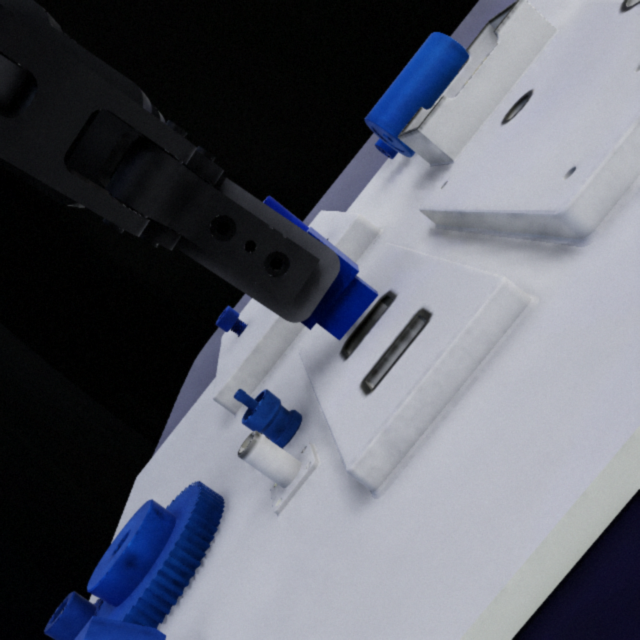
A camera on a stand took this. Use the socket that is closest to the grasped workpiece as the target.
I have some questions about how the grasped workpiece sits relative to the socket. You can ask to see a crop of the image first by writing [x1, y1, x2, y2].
[310, 280, 430, 400]
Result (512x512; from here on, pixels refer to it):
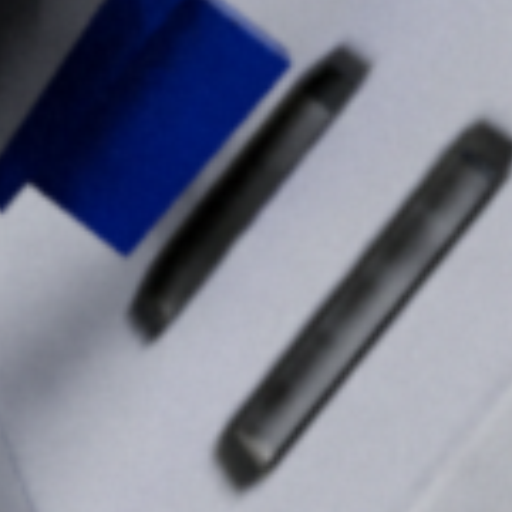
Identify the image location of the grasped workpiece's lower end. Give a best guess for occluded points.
(207, 150)
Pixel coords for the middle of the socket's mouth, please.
(243, 188)
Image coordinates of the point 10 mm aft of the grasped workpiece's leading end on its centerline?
(89, 56)
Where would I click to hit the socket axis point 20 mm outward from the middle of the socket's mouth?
(8, 3)
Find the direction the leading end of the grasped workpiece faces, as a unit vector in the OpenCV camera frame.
[0.78, 0.62, 0.11]
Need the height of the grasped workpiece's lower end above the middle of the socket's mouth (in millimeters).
3.7 mm
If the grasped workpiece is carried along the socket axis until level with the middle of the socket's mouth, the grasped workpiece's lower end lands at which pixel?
(250, 184)
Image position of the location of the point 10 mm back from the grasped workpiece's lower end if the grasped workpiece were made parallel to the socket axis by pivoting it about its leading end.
(90, 57)
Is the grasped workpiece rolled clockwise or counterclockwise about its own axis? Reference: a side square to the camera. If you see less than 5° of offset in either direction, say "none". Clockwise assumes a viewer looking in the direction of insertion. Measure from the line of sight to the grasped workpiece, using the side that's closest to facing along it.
Clockwise
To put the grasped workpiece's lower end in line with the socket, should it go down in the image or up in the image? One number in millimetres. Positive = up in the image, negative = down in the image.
-0.5
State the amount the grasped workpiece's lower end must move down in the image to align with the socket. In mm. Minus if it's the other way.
0.5
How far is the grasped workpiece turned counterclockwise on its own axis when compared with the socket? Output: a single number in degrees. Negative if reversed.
-8
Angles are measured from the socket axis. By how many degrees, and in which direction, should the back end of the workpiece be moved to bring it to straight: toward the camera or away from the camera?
4°, toward the camera
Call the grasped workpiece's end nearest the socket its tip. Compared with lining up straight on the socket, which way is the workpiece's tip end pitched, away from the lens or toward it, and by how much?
Toward the lens, 4°
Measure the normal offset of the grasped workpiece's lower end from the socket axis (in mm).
0.9 mm
